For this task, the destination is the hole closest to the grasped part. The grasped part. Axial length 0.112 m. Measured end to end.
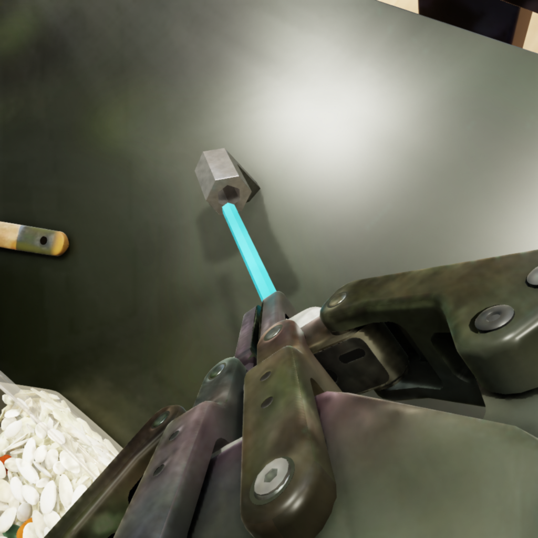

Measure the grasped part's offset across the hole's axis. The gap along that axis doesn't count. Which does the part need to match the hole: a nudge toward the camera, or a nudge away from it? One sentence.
It needs a nudge away from the camera.

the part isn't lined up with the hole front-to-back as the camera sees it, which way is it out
forward, toward the camera

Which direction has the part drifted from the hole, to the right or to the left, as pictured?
It has drifted to the left.

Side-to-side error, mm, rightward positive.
-2.9 mm

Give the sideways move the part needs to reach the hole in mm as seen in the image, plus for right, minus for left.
+2.9 mm
